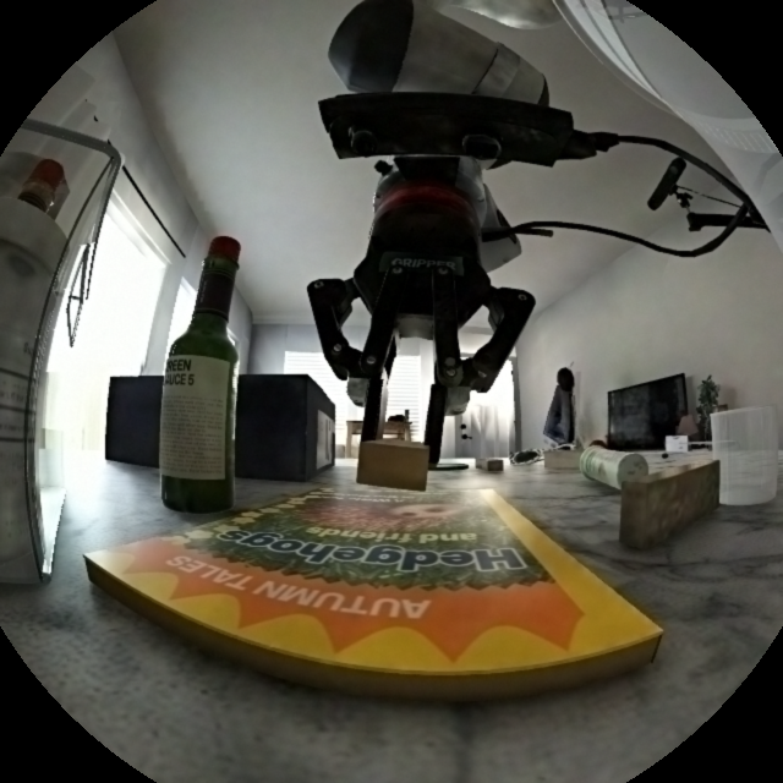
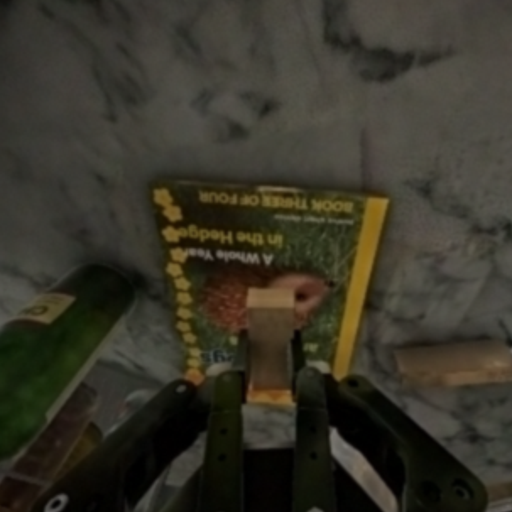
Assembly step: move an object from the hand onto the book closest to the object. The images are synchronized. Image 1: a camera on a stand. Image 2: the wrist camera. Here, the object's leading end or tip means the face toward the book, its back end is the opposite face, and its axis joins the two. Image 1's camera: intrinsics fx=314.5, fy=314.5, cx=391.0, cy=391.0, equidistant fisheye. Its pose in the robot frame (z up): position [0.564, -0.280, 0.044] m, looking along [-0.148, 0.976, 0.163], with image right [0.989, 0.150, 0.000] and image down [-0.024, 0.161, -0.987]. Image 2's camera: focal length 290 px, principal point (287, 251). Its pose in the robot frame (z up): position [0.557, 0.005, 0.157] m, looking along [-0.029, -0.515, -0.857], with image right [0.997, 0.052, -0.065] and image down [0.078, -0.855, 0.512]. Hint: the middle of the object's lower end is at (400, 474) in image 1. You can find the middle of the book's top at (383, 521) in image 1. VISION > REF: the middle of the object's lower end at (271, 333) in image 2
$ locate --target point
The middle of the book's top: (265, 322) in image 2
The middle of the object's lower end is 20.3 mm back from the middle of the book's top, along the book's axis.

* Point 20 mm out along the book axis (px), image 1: (383, 477)
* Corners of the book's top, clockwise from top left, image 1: (82, 554), (322, 486), (493, 488), (665, 631)
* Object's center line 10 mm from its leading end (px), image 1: (402, 454)
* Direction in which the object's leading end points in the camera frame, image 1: [-0.10, 0.99, -0.12]
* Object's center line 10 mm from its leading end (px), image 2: (271, 346)
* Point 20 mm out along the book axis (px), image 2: (261, 344)
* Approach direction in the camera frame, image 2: [0.06, -0.51, 0.86]
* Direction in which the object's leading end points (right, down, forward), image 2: [-0.04, -0.54, 0.84]
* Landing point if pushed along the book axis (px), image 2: (274, 311)
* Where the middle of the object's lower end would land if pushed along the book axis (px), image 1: (400, 516)

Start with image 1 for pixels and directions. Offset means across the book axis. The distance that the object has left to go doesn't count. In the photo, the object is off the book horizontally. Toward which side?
The right side

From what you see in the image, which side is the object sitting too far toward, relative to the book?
The right

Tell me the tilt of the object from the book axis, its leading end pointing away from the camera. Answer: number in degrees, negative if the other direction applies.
2.4

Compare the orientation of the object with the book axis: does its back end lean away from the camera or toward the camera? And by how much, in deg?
Toward, 2.4°

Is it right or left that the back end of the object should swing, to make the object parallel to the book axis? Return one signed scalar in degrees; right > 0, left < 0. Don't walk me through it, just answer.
-5.7

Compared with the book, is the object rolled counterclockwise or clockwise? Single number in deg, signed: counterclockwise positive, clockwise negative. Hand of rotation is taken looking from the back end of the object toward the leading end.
1.5

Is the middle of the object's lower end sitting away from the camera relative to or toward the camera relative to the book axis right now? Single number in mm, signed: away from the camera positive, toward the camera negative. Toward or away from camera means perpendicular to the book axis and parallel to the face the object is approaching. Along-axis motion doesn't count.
10.2

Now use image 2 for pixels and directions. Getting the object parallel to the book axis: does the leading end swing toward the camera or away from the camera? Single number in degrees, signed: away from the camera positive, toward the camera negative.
1.0
